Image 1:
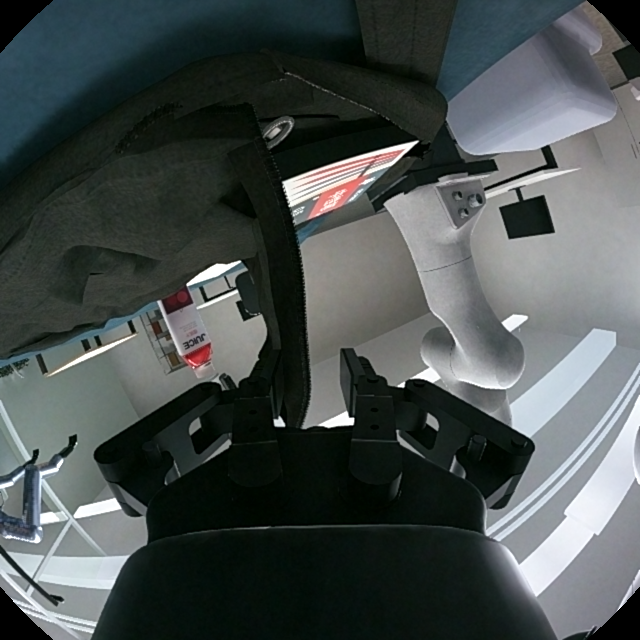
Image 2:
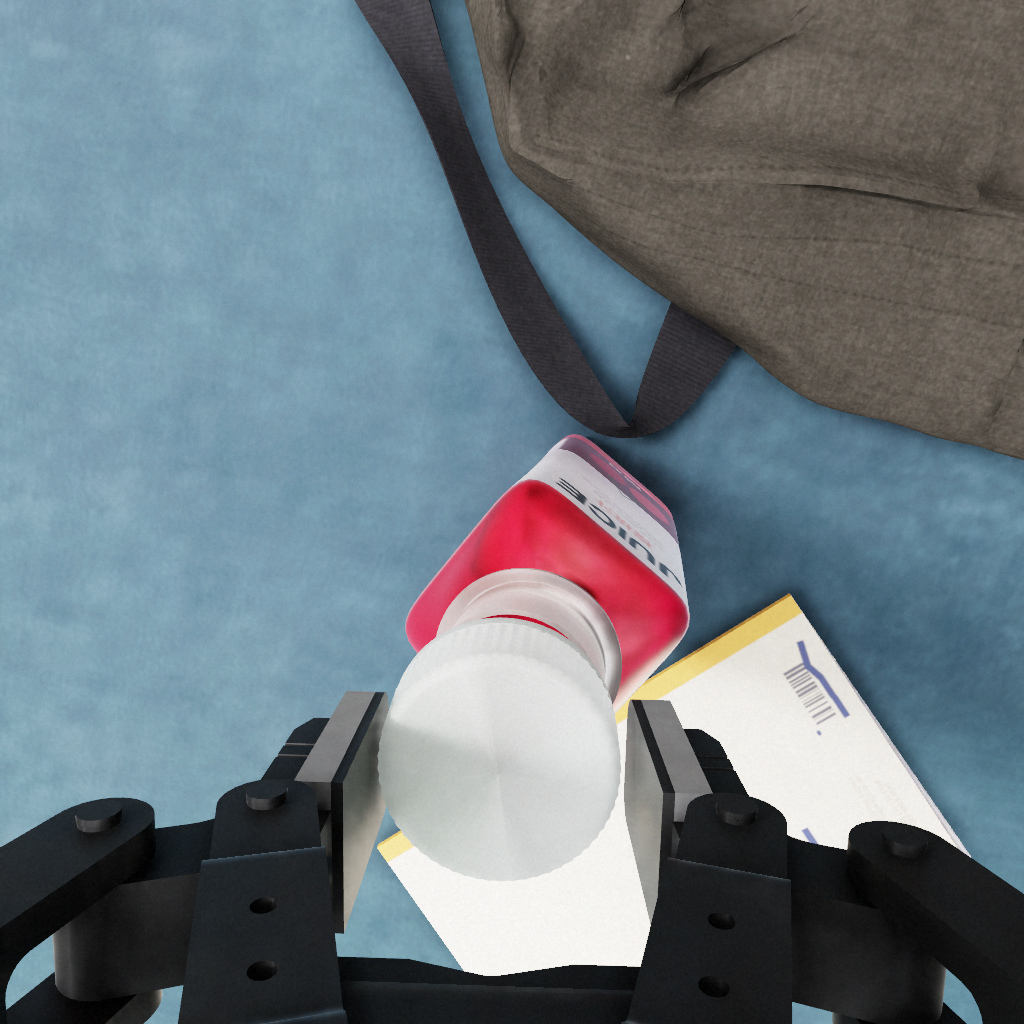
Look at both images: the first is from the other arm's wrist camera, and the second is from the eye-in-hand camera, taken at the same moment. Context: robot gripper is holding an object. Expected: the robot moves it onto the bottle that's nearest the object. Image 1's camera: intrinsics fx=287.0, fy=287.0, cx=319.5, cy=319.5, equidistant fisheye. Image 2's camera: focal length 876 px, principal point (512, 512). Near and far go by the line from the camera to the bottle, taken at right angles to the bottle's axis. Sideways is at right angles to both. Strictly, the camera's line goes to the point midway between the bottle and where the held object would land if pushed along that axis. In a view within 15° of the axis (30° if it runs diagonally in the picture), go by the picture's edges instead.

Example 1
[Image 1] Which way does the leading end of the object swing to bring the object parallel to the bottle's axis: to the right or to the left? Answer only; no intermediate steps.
right
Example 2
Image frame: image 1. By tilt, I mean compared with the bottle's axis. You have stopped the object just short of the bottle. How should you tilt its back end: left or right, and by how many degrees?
Left, 6.6°
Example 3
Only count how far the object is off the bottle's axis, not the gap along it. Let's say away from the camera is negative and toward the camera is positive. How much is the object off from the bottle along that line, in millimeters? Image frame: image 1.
-1.7 mm
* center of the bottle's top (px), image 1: (206, 373)
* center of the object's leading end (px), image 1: (208, 378)
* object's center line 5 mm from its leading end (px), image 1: (210, 380)
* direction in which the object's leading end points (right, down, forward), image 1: [-0.47, -0.86, -0.17]
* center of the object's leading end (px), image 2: (503, 724)
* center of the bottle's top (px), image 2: (512, 695)
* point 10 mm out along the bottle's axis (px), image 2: (504, 716)
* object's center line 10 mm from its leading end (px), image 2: (501, 749)
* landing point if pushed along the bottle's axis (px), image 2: (511, 704)
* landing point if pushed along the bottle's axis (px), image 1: (206, 373)
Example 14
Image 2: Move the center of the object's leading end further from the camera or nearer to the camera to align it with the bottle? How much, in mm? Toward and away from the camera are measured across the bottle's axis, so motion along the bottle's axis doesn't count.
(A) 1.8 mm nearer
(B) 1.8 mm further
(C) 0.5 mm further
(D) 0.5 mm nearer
A
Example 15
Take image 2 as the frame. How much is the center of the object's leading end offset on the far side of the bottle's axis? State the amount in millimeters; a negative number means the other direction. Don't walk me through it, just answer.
+1.8
